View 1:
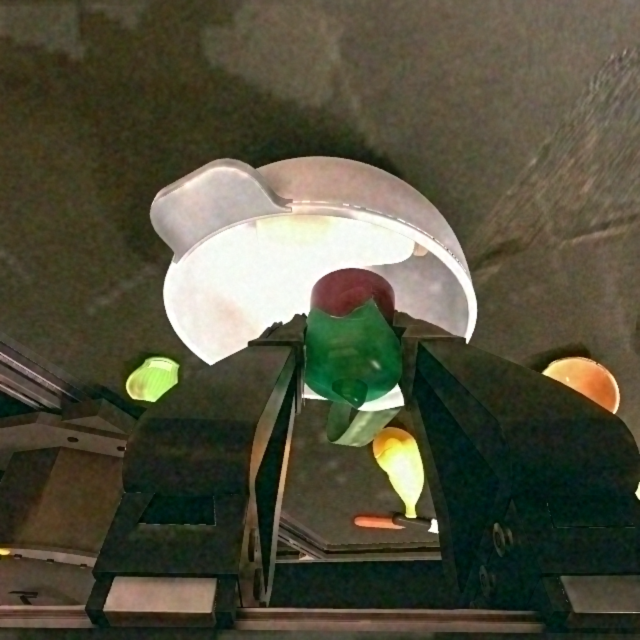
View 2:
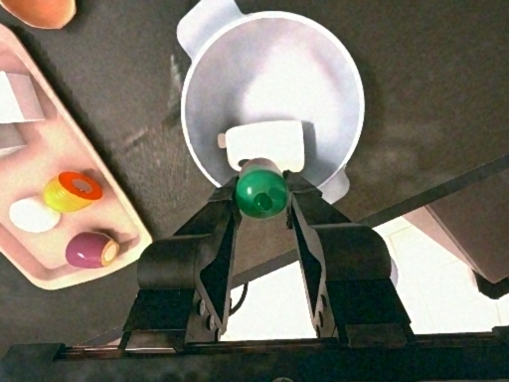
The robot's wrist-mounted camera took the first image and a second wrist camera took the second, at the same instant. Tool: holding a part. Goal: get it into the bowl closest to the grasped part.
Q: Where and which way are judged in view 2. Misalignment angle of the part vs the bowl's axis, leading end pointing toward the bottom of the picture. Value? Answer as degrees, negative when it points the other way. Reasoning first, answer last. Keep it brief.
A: Leading end at (260, 176)
30 mm back along its center line: (262, 197)
If it were straight, that would be at (261, 192)
The difference has a component of 4.7 px toward the bottom of the picture
At about 1.72 px/mm, that's 4.7 / 1.72 = 2.7 mm
Its back end leans asin(2.7 / 30) = 5° that way, so its leading end points toward the top of the picture
So: -5
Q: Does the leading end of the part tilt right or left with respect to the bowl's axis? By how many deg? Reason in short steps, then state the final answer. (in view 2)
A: Leading end at (260, 176)
30 mm back along its center line: (262, 197)
If it were straight, that would be at (261, 192)
The difference has a component of 0.4 px right
At about 1.84 px/mm, that's 0.4 / 1.84 = 0.2 mm
Its back end leans asin(0.2 / 30) = 0° that way
So: 0°
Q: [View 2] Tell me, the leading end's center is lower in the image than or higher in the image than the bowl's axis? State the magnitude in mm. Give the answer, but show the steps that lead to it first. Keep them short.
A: Leading end at (260, 176), bowl at (272, 120)
Gap along the axis ≈ 12.4 mm
Pushed straight in, it lands at (259, 171)
Its miss has a component of 51.1 px toward the bottom of the picture
Scale that way ≈ 1.46 px/mm
Offset = 51.1 / 1.46 = 35.0 mm
So: 35.0 mm lower
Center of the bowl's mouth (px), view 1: (318, 327)
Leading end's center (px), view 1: (352, 297)
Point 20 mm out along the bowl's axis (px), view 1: (315, 370)
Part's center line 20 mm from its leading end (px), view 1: (351, 345)
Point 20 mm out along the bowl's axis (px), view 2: (275, 122)
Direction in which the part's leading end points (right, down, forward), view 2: [-0.01, -0.43, 0.90]
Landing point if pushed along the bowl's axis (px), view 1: (352, 269)
